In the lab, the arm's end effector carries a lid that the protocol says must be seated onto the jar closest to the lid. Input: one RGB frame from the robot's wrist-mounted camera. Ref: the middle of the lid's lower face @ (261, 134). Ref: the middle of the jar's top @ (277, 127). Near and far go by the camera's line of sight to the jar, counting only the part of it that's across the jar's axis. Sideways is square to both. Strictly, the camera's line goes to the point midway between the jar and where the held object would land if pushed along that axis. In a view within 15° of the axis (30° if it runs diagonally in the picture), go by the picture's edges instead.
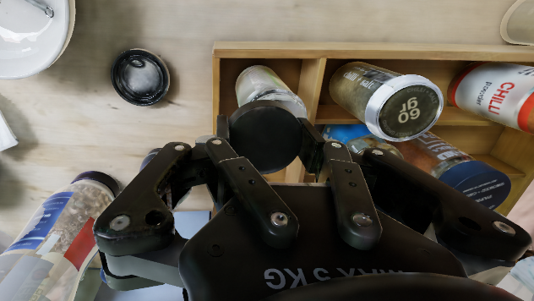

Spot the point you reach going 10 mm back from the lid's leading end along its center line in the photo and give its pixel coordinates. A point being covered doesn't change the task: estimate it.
(263, 141)

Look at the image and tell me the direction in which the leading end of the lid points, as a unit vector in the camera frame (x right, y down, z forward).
[-0.03, -0.41, 0.91]

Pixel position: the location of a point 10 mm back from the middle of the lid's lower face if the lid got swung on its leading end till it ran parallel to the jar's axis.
(263, 141)

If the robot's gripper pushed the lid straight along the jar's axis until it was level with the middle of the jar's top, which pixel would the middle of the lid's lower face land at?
(259, 130)

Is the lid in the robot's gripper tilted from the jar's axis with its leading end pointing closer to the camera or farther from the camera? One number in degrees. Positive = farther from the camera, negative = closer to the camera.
0

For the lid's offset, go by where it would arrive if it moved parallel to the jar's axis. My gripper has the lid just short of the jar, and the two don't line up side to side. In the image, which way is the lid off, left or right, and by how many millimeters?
Left, 12 mm

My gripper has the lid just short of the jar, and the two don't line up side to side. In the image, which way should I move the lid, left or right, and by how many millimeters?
Right, 12 mm

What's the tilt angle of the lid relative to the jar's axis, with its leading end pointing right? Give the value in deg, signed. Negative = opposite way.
-2
